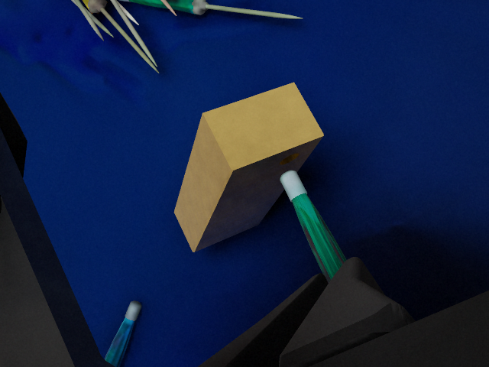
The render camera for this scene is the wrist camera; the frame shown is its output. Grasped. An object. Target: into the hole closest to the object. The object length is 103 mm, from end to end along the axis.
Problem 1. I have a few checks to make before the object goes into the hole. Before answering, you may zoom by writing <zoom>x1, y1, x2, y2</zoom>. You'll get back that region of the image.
<zoom>210, 110, 340, 240</zoom>
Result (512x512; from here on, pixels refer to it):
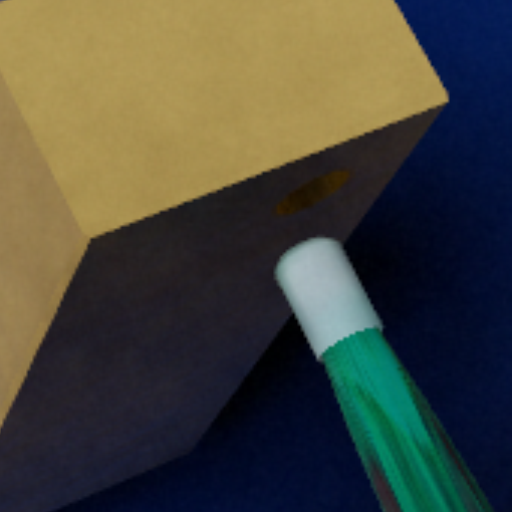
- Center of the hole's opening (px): [312, 192]
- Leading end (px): [301, 247]
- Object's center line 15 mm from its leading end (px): [391, 424]
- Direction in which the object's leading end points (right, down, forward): [-0.42, -0.86, 0.29]
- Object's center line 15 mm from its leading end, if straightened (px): [396, 423]
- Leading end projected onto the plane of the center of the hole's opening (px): [265, 180]
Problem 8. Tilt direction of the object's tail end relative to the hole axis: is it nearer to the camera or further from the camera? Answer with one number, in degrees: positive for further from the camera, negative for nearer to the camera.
-1.9
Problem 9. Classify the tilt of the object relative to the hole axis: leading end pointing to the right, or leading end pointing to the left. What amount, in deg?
1.1° right
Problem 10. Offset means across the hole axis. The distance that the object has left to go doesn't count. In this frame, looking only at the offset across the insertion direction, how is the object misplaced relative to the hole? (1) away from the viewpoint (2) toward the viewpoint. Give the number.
2
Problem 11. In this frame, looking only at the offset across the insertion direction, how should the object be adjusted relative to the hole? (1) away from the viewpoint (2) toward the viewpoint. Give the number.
1
